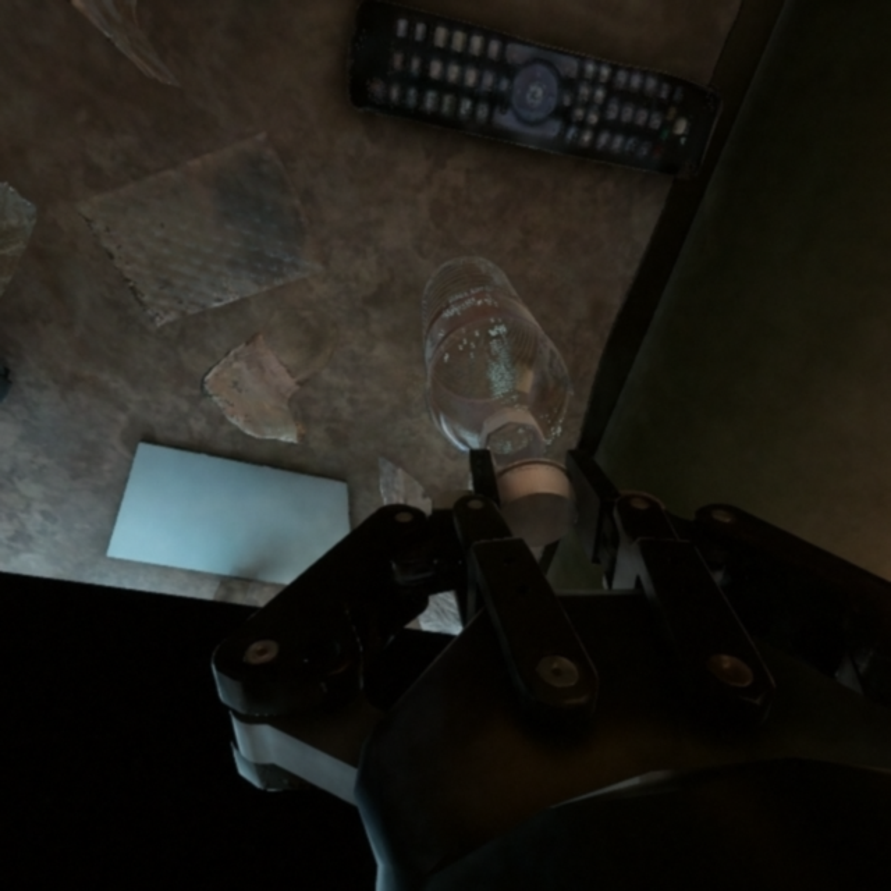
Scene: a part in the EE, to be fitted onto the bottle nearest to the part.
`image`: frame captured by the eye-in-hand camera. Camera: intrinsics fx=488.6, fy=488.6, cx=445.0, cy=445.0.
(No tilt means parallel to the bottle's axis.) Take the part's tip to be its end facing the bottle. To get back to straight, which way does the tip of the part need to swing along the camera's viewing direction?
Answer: Away from the camera

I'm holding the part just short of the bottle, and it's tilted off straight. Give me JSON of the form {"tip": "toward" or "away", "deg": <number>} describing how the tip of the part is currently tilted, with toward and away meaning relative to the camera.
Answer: {"tip": "toward", "deg": 7}

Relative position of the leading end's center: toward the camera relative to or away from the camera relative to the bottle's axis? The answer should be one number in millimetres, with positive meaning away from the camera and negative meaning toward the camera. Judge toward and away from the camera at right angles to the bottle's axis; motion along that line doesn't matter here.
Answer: -0.2

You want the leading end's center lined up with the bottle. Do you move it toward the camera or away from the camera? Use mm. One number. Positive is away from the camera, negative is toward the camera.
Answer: 0.2

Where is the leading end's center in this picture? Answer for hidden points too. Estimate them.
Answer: (528, 490)

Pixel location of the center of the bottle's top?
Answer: (513, 448)

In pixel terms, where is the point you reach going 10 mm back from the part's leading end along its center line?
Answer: (534, 512)

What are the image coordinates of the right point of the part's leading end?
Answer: (572, 478)

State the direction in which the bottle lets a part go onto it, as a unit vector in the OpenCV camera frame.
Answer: [-0.05, -0.54, 0.84]

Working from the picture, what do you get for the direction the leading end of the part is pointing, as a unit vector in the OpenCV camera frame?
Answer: [-0.07, -0.64, 0.76]

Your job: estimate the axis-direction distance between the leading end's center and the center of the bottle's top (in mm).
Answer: 27.1

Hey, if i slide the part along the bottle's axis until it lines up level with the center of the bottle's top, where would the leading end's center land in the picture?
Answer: (514, 447)
